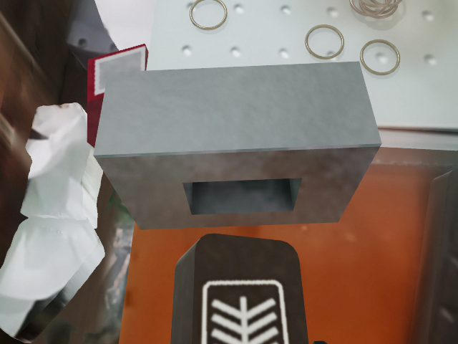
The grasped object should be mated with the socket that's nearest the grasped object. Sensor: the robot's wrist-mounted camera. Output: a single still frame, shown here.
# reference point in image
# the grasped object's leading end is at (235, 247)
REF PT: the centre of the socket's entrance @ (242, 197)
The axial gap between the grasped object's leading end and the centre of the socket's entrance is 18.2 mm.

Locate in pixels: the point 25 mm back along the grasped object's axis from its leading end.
(238, 328)
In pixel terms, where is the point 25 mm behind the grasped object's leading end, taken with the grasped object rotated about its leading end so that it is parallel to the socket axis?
(237, 327)
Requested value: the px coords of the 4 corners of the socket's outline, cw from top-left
(182, 182), (302, 177), (293, 210), (191, 214)
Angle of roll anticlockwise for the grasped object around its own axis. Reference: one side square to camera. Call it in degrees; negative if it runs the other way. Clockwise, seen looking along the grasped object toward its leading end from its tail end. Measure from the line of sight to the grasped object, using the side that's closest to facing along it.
-24
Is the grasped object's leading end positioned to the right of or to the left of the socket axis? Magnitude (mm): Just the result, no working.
left, 3.2 mm
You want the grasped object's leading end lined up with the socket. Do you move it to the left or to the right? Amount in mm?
right, 3.2 mm
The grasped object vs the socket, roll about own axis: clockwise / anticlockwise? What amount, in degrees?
clockwise, 24°
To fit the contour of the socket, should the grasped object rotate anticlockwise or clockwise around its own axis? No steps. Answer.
anticlockwise
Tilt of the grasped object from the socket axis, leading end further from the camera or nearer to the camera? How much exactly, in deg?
nearer, 1°
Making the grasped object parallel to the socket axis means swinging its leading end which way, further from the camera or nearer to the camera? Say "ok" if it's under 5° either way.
ok
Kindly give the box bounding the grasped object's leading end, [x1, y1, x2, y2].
[181, 231, 291, 259]
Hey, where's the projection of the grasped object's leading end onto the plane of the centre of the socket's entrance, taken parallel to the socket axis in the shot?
(233, 198)
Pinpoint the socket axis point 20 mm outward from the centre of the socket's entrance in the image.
(244, 252)
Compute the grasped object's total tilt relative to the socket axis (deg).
1°
